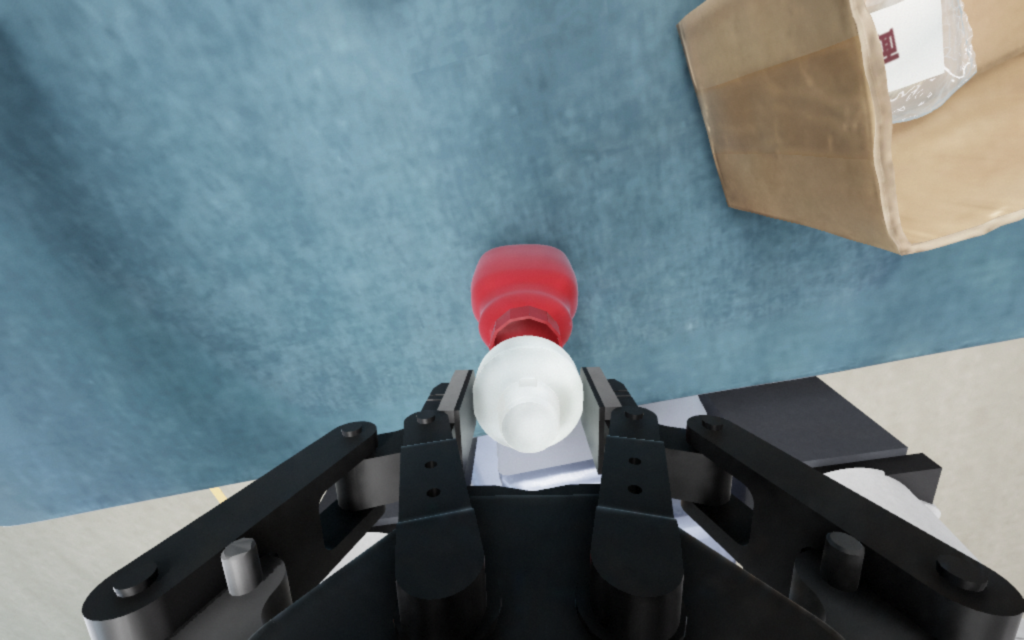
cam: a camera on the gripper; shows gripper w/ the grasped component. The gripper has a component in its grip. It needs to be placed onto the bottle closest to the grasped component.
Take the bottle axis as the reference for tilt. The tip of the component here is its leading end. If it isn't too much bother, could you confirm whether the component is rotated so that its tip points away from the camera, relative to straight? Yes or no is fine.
Yes

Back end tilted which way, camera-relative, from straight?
Toward the camera.

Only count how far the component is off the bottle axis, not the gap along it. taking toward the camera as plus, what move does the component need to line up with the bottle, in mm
-2 mm
